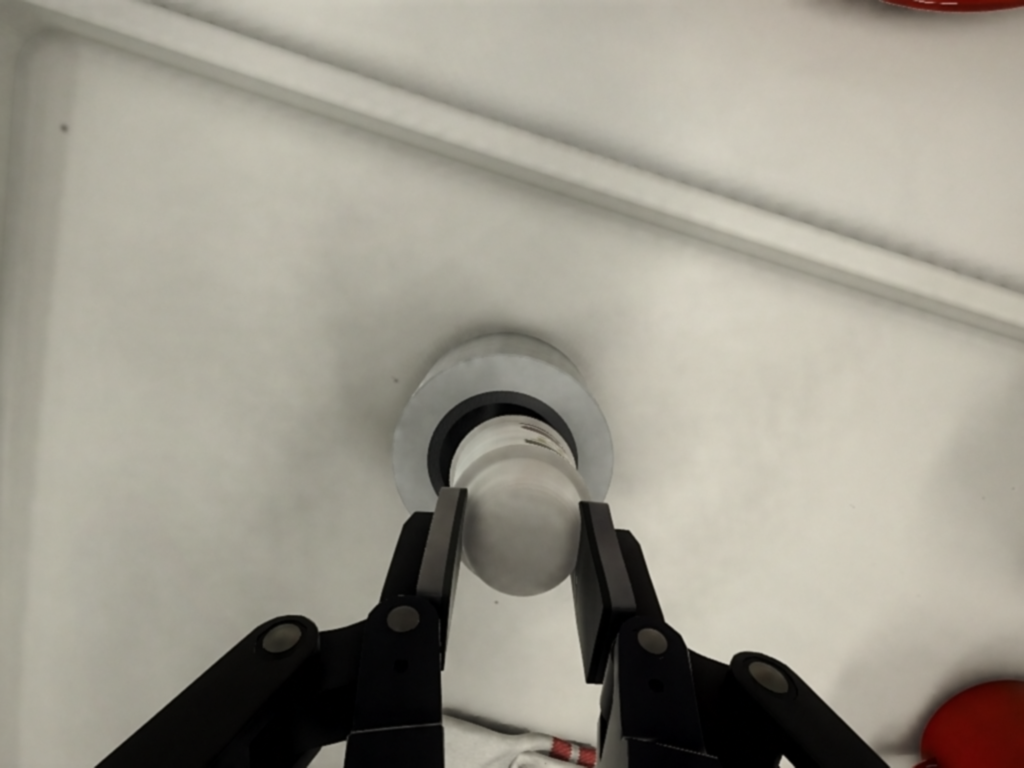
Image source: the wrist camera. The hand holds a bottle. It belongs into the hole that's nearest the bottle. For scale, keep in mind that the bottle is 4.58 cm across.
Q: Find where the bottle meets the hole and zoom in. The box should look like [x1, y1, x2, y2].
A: [320, 390, 660, 730]
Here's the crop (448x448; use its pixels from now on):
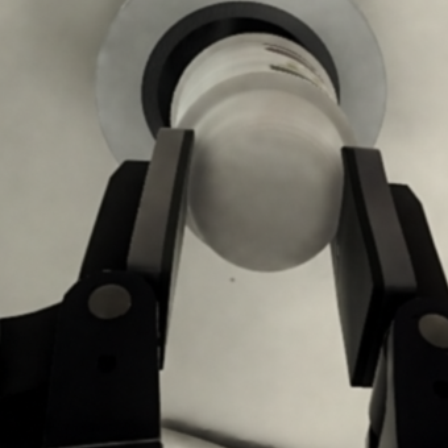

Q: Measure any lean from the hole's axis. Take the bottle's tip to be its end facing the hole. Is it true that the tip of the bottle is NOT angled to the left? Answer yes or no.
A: no

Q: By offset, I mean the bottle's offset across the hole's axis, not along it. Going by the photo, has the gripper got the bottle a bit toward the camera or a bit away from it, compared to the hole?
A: A bit away from the camera, 2.3 mm.

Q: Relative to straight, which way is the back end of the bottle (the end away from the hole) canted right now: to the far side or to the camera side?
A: Camera side

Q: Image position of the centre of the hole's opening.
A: (240, 96)

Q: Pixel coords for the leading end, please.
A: (254, 115)

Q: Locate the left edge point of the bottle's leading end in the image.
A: (171, 114)

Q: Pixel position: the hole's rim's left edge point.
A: (157, 94)

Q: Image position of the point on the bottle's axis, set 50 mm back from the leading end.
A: (264, 168)

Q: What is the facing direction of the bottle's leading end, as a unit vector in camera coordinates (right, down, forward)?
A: [-0.04, -0.04, 1.00]

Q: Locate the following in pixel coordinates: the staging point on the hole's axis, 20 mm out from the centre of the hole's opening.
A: (239, 127)

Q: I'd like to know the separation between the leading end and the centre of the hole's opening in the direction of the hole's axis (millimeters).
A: 7.4 mm

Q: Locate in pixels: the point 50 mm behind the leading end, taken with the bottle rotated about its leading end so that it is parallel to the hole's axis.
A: (254, 216)

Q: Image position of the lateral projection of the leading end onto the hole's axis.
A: (240, 107)

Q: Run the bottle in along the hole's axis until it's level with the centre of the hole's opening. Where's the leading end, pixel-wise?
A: (254, 104)
